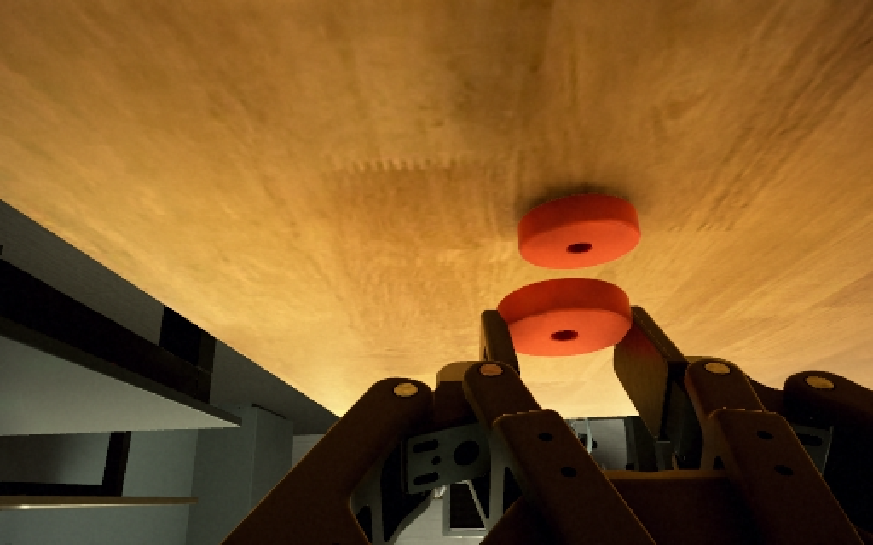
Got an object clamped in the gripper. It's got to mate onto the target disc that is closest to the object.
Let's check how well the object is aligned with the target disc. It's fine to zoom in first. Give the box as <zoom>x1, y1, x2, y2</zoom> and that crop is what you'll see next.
<zoom>420, 110, 740, 430</zoom>
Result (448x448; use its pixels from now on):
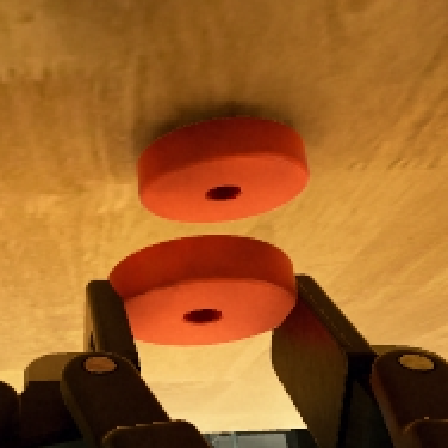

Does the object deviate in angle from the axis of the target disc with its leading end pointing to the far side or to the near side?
Far side

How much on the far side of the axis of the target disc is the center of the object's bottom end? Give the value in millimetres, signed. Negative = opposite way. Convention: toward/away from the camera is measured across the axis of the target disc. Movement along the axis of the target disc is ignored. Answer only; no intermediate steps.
-9.5

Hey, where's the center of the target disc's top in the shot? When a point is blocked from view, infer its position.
(223, 193)

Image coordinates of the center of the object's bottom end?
(197, 273)

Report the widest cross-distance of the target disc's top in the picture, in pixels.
171

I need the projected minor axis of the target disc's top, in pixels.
65

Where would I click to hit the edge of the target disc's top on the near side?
(220, 157)

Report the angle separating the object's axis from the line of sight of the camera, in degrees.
66

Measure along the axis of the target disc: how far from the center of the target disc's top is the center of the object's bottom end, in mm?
20.9 mm

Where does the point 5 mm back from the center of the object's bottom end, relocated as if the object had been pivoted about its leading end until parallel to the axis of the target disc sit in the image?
(200, 296)

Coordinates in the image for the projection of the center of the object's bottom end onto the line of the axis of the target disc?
(235, 282)

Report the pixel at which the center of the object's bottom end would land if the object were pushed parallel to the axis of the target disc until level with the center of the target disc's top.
(186, 181)
